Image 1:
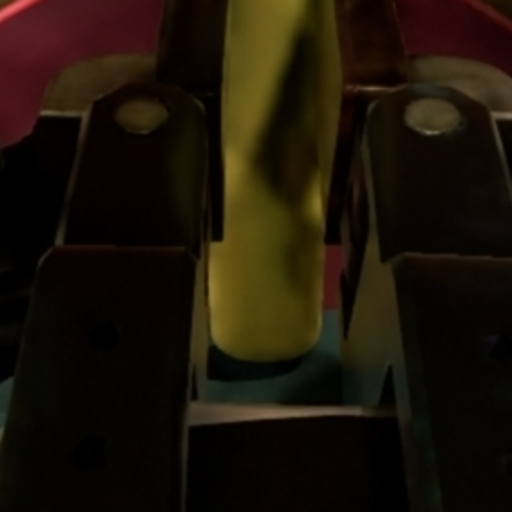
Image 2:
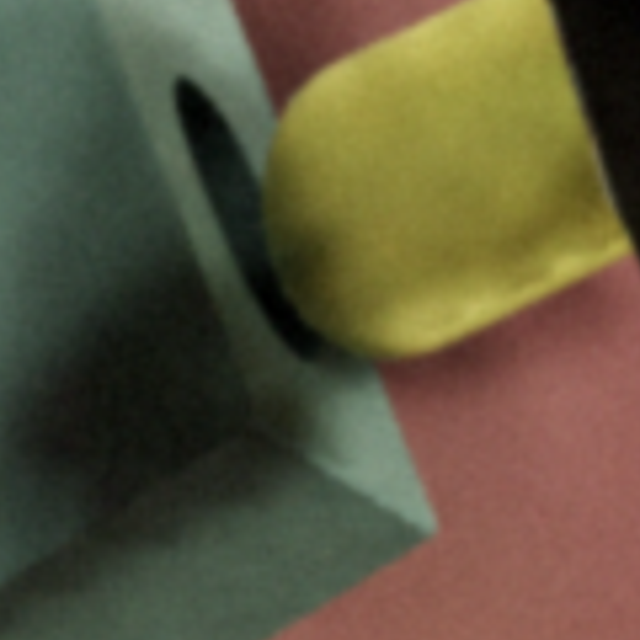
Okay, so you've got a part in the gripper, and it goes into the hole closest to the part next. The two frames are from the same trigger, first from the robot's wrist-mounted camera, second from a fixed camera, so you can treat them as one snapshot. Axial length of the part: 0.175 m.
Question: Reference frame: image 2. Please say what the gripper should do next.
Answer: Swing the part's tail end 7 degrees toward the top of the picture, pivoting on its leading end. Shift the part 3.0 mm toward the top of the picture and 1.9 mm away from the viewer. Then slide it straight in.
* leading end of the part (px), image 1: [264, 357]
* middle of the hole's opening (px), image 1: [246, 360]
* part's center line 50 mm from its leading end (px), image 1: [269, 139]
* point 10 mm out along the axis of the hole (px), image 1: [240, 327]
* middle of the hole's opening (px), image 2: [245, 218]
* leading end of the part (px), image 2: [273, 259]
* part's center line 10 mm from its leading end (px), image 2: [415, 191]
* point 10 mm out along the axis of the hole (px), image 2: [377, 134]
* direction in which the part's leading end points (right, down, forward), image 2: [-0.84, 0.40, 0.37]
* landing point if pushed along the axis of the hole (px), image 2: [264, 265]
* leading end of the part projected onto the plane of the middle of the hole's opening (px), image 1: [265, 359]
